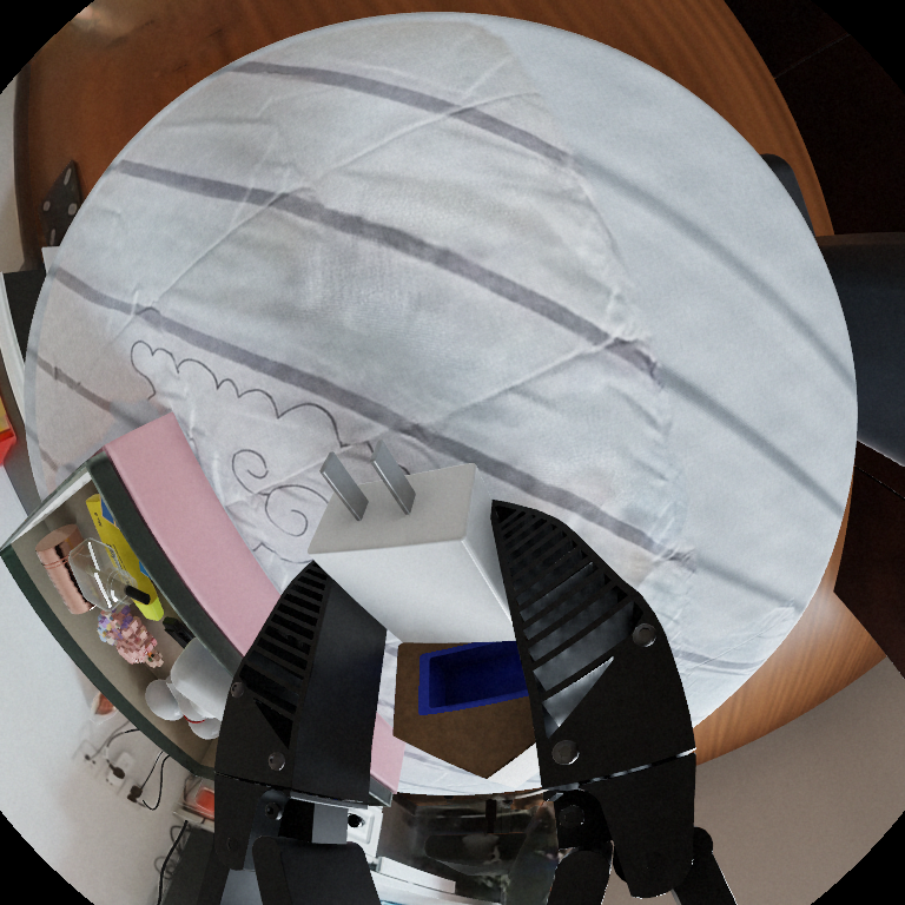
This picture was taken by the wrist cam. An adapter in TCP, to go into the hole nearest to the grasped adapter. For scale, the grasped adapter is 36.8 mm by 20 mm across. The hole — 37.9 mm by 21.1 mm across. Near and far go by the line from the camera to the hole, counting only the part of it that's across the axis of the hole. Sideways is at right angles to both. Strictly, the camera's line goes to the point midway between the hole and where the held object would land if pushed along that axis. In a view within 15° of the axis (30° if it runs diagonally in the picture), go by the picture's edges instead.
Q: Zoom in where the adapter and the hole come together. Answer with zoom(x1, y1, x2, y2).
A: zoom(310, 420, 700, 810)
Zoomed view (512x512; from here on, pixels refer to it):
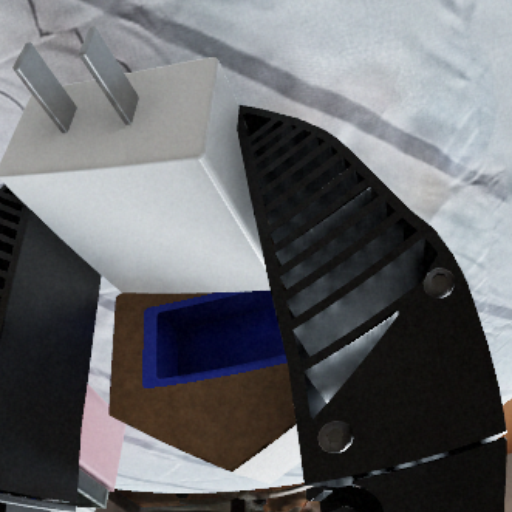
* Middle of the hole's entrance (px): (221, 332)
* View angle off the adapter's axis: 34°
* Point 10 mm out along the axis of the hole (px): (206, 318)
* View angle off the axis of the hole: 31°
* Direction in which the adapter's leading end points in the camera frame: [0.36, 0.73, 0.58]
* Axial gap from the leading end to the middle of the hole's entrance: 32.2 mm
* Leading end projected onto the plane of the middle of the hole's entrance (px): (250, 311)
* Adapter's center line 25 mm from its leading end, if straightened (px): (150, 187)

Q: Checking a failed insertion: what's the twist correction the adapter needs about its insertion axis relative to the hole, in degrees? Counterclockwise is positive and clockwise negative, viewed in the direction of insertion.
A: 12°

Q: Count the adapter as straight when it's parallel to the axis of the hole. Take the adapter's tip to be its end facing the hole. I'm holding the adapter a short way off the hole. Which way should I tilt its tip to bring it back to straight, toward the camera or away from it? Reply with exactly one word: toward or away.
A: toward

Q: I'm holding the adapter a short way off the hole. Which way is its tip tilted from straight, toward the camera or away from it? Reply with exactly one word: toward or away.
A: away

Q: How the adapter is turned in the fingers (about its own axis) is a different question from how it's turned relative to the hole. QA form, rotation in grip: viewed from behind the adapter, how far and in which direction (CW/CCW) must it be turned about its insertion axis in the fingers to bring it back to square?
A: 10° CCW

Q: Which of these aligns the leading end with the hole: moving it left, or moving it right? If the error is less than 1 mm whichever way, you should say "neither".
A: Left

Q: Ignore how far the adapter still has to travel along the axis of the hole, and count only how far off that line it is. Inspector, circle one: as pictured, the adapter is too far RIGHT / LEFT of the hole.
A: Right
